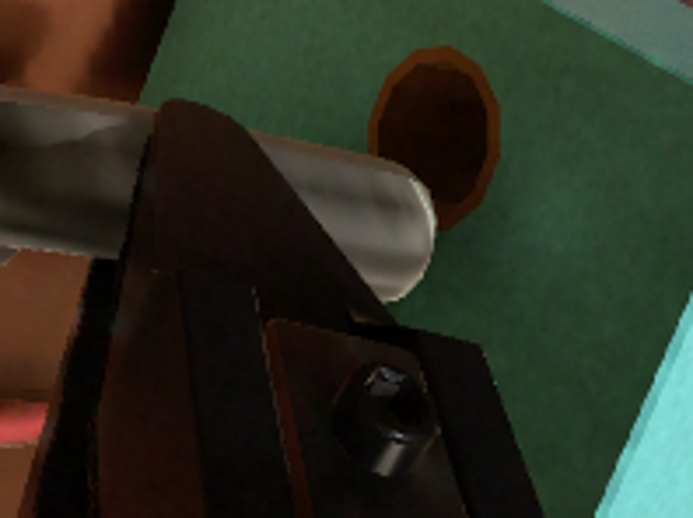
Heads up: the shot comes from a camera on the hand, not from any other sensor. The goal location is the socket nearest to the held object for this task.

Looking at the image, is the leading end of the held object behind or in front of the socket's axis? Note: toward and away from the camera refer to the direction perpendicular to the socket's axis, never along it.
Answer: in front

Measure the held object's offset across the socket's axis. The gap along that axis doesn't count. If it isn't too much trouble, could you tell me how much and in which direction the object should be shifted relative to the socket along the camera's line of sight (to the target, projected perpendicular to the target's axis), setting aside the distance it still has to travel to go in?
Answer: 6 mm away from the camera

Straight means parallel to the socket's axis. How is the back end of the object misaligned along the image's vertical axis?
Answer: Tilted up

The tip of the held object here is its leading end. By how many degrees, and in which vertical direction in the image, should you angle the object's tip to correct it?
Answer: 5° up

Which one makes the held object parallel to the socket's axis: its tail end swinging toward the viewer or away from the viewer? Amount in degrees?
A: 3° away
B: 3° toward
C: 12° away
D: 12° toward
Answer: D
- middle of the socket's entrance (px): (430, 137)
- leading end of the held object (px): (409, 237)
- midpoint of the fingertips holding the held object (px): (166, 149)
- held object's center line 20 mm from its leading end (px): (210, 197)
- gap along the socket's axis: 8 mm
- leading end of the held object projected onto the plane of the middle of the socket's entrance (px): (472, 243)
